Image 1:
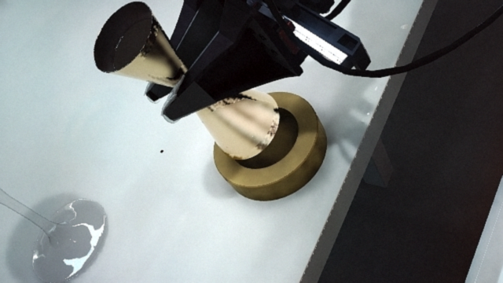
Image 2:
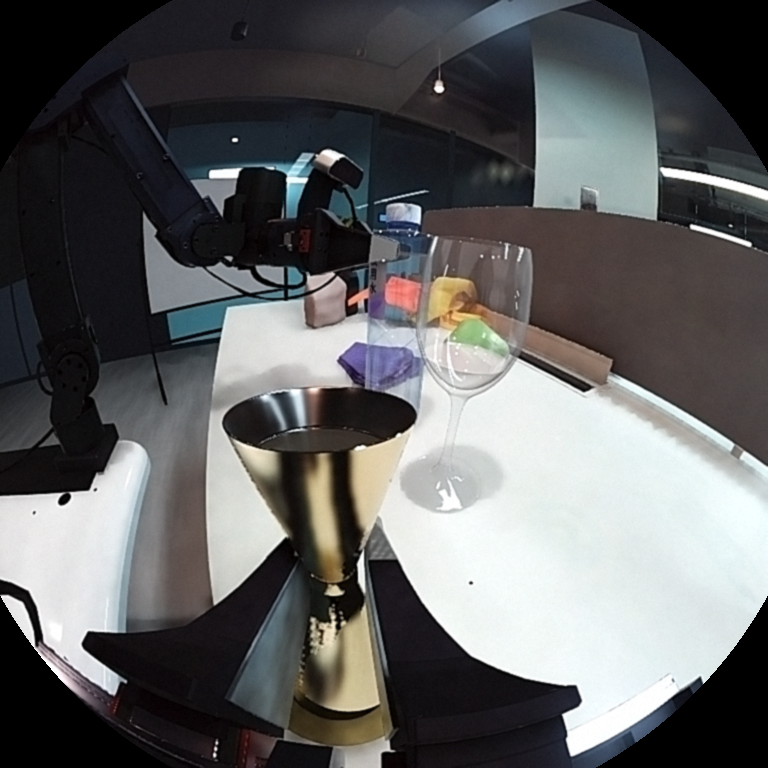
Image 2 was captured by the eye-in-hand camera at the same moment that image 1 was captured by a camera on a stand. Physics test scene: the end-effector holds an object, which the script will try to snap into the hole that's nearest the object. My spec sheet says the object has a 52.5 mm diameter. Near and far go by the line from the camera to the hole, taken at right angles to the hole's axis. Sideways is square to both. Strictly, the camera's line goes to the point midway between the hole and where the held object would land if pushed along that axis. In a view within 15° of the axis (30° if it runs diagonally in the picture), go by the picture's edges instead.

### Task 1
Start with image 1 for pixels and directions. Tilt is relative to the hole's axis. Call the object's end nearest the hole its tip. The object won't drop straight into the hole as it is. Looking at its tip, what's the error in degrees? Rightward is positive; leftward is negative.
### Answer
+12°

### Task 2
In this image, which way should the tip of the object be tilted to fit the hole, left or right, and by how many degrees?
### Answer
Left, 12 degrees

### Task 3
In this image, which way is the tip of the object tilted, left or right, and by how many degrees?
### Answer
Right, 12 degrees

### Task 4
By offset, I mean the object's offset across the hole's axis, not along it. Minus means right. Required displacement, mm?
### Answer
-4.4 mm

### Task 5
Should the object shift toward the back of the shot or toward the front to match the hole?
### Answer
Toward the front

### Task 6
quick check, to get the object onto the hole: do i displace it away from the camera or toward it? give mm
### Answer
toward the camera, 4.6 mm

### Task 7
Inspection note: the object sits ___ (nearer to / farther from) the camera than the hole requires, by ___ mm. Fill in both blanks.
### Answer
Farther from, 4.6 mm

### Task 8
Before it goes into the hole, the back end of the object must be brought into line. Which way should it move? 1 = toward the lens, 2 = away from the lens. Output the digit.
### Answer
2
